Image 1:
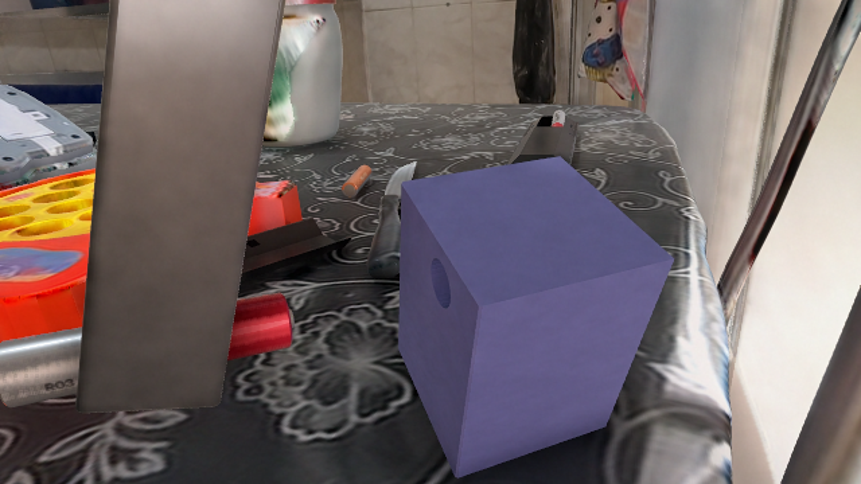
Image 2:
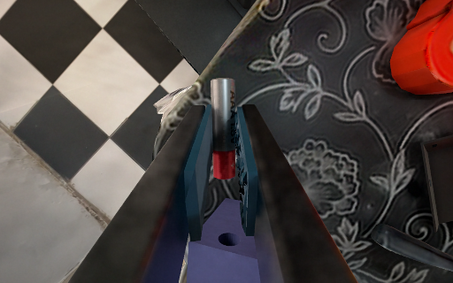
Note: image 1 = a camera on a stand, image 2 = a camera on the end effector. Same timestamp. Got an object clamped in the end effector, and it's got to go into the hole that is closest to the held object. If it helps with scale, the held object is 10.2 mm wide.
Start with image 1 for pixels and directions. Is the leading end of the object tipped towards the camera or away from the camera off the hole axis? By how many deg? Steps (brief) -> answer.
If it were straight, the object would be seen about 87° from end-on
It's seen about 81° from end-on
Its back end leans 87 - 81 = 6° towards the camera, so its leading end points away from the camera
So: 6 degrees away
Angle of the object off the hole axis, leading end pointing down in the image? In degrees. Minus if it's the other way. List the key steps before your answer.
Leading end at (292,318)
30 mm back along its center line: (108,354)
If it were straight, that would be at (112,359)
The difference has a component of 5.5 px up in the image
At about 6.04 px/mm, that's 5.5 / 6.04 = 0.9 mm
Its back end leans asin(0.9 / 30) = 2° that way, so its leading end points down in the image
So: 2
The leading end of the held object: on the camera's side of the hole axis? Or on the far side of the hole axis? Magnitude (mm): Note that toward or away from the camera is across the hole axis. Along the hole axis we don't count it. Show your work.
Image 1: leading end at (292,318), hole at (440,283)
Image 2: leading end at (224,178), hole at (229,239)
Let g be the gap along the axis, d the offset away from image 1's camera, and s the offset downward in image 1
s ≈ 0.3 mm
In image 1 it looks 28.2 mm out along the axis: 0.95 g + 0.31 d = 28.2
In image 2 it looks -4.3 mm across the axis (right is positive): 0.86 d - 0.51 s = -4.3
Solving: g = 31.3 mm, d = -4.8 mm
So: 4.8 mm to the camera's side
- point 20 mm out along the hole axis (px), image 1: (347,304)
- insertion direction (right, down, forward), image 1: [0.93, -0.19, 0.31]
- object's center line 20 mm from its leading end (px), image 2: (223,135)
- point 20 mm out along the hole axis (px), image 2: (232,200)
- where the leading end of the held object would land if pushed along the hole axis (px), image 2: (220,241)
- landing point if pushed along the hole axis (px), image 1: (447,283)
